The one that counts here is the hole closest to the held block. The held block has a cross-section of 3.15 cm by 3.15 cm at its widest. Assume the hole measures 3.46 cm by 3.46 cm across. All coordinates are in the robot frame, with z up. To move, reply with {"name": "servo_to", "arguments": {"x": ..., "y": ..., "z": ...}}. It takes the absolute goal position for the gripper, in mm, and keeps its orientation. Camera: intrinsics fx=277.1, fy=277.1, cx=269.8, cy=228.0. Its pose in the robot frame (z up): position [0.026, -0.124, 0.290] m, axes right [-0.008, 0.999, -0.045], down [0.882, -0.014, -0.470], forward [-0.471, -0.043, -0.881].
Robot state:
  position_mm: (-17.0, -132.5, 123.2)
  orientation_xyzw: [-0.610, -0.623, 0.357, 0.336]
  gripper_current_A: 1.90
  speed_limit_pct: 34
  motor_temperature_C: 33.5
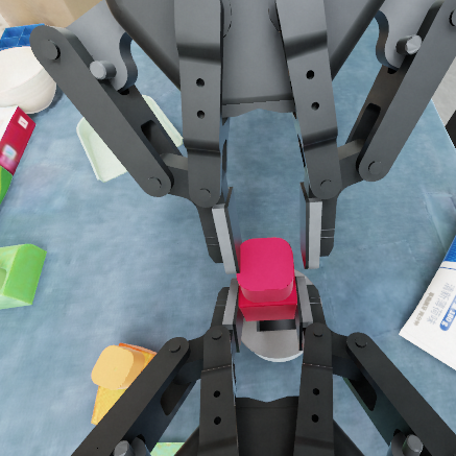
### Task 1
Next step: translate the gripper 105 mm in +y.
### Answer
{"name": "servo_to", "arguments": {"x": -17.0, "y": -27.5, "z": 123.2}}

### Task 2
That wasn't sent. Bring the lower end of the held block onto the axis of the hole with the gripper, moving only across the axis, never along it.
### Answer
{"name": "servo_to", "arguments": {"x": -19.3, "y": -128.6, "z": 123.2}}
